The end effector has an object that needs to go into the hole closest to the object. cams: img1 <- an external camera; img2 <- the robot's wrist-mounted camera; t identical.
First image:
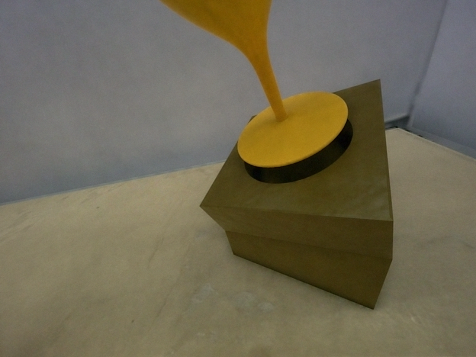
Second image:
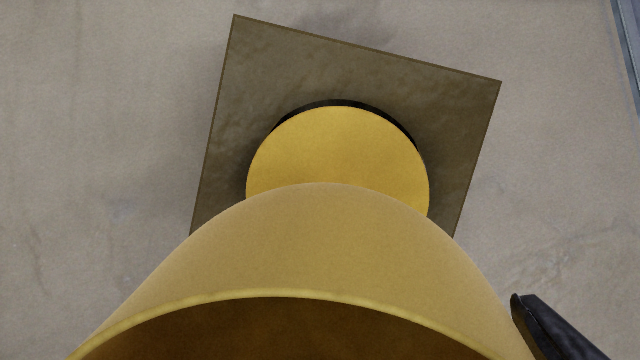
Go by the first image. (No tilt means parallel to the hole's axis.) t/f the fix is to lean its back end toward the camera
false
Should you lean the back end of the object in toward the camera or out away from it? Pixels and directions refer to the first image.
away
